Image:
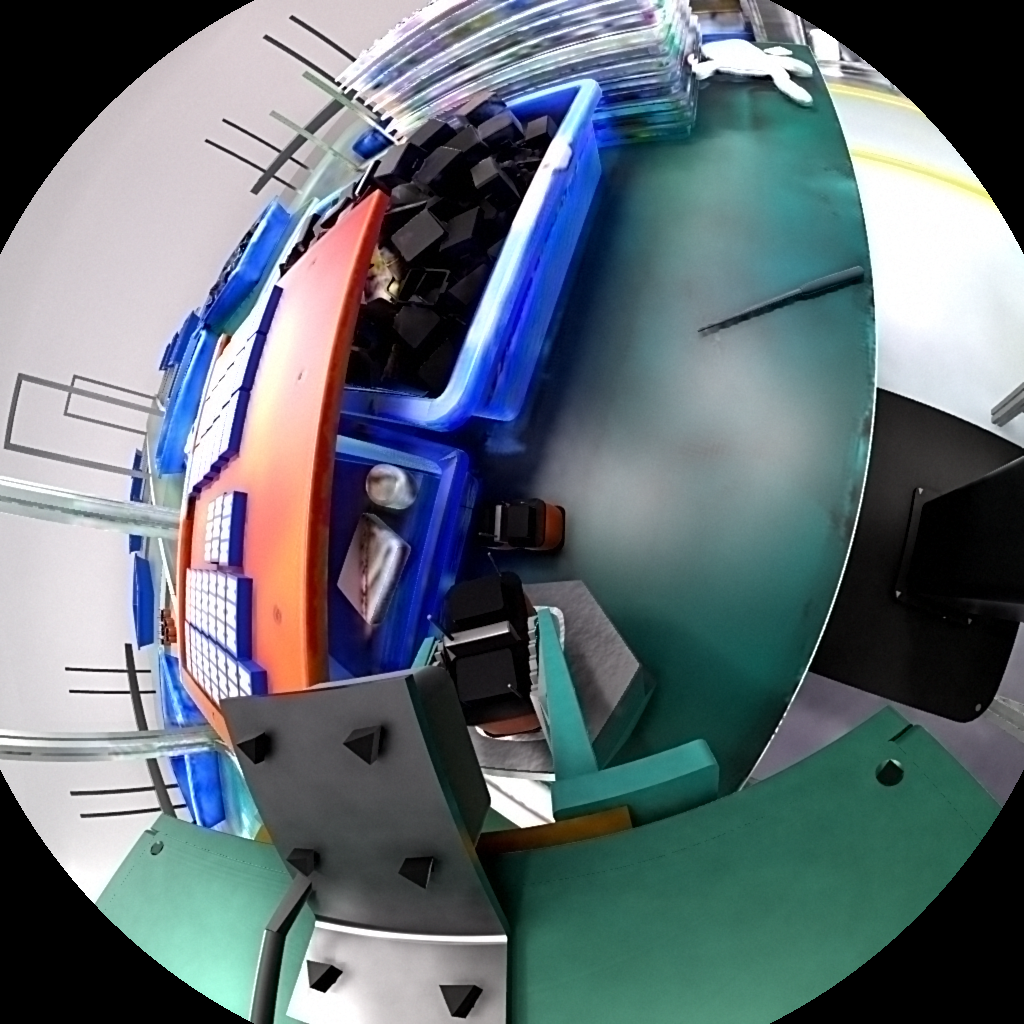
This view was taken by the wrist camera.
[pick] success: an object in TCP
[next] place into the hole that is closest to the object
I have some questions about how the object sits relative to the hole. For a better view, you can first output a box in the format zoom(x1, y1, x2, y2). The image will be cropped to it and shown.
zoom(390, 510, 660, 780)
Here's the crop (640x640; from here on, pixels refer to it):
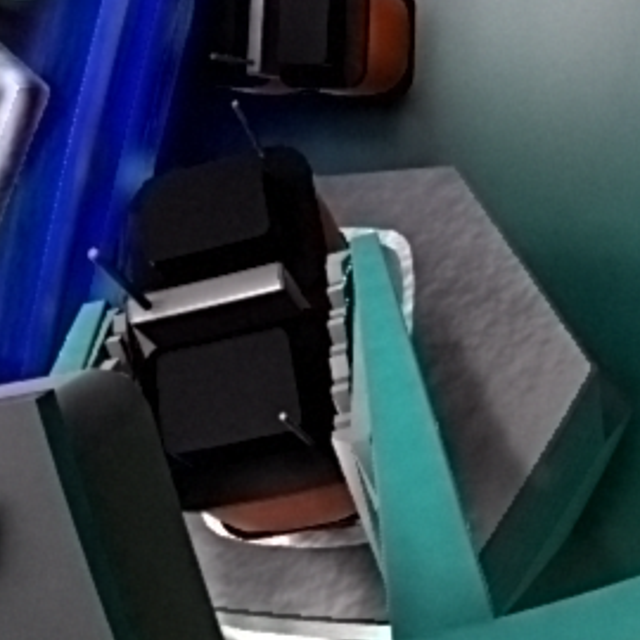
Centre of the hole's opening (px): (310, 378)
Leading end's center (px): (288, 378)
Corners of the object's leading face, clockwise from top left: (190, 262), (344, 222), (406, 509), (225, 545)
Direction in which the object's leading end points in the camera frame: [0.26, 0.63, 0.73]
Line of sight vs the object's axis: 23 deg
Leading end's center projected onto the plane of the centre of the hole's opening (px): (308, 399)
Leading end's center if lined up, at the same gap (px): (290, 356)
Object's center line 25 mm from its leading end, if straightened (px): (234, 320)

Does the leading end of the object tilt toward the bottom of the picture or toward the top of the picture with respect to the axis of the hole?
Up

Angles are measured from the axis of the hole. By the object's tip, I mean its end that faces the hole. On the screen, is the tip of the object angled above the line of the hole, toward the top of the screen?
Yes

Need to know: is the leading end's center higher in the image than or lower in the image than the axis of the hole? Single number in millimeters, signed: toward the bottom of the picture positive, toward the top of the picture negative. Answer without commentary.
4.1

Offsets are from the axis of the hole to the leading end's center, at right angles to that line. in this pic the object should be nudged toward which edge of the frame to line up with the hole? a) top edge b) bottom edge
a

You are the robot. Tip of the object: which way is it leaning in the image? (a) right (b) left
b

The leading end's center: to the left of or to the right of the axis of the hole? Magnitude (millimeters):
Left, 0.3 mm

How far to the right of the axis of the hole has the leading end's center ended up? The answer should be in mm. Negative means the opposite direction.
-0.3

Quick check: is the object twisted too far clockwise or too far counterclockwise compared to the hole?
counterclockwise
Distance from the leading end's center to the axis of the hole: 4.1 mm
